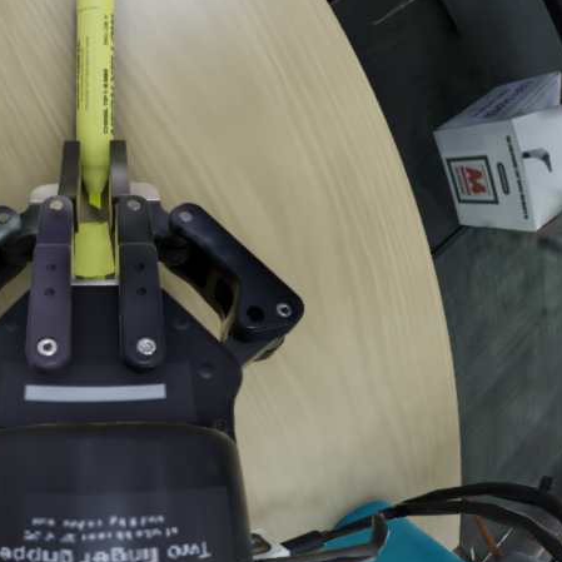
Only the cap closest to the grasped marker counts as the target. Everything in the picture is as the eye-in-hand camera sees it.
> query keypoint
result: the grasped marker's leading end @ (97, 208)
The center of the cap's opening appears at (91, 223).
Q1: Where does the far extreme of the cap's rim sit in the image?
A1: (91, 222)

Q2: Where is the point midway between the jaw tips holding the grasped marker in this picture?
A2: (94, 159)

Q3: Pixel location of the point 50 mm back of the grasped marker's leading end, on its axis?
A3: (97, 98)

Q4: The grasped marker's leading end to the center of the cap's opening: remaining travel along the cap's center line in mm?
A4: 6.7 mm

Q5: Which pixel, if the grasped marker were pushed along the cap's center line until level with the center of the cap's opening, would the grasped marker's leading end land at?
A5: (97, 222)

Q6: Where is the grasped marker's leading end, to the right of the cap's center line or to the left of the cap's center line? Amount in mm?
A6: Right, 2.9 mm

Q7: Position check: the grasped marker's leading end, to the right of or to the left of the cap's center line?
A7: Right

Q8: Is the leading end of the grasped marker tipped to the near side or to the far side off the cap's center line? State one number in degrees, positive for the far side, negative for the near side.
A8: 4

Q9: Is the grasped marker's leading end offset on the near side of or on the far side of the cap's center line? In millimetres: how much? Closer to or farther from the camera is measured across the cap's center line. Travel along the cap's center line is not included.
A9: Hard to tell from this view: somewhere between 8.0 mm to the near side and 18.0 mm to the far side. I'd look again from closer, or from another side.

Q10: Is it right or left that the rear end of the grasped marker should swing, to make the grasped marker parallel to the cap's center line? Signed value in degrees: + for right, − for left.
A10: -3

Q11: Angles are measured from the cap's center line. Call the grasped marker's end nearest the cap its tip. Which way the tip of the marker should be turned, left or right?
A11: It should be turned to the right.
